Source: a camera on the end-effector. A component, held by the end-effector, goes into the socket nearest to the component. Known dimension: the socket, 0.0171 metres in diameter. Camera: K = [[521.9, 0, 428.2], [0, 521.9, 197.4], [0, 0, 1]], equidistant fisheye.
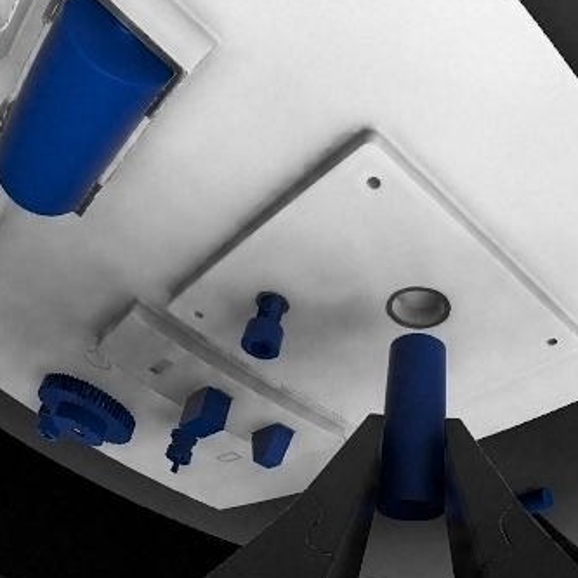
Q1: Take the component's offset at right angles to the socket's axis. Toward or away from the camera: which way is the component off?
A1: Toward the camera
